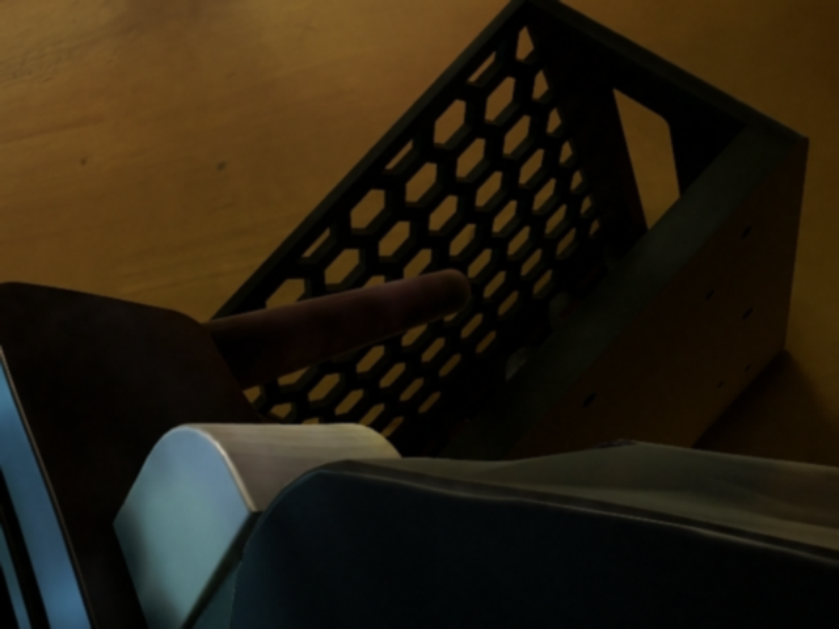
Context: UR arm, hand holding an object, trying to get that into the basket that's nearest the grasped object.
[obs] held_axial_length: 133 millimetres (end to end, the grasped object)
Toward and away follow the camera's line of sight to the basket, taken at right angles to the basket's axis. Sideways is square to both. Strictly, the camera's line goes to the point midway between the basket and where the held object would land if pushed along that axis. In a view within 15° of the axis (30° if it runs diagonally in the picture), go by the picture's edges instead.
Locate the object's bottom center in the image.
x=454, y=290

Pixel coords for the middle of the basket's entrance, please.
x=436, y=259

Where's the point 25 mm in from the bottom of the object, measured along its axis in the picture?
x=408, y=304

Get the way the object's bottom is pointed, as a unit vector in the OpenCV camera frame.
[0.38, -0.13, 0.92]

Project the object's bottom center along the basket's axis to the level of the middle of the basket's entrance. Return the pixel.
x=457, y=294

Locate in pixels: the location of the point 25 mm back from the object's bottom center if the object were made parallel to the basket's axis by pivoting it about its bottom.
x=411, y=240

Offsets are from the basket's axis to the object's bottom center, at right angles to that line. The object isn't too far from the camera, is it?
No, it isn't.

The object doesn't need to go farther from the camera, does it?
Yes, it does.

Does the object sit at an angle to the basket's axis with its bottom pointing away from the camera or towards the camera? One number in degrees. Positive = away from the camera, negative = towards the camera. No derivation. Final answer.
21

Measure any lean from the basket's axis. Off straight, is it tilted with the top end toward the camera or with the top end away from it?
Top toward

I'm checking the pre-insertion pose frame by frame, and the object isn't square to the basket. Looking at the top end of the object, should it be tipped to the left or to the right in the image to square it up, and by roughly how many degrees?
To the right, about 19°

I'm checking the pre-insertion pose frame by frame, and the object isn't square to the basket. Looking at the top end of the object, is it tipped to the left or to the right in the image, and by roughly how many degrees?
To the left, about 19°
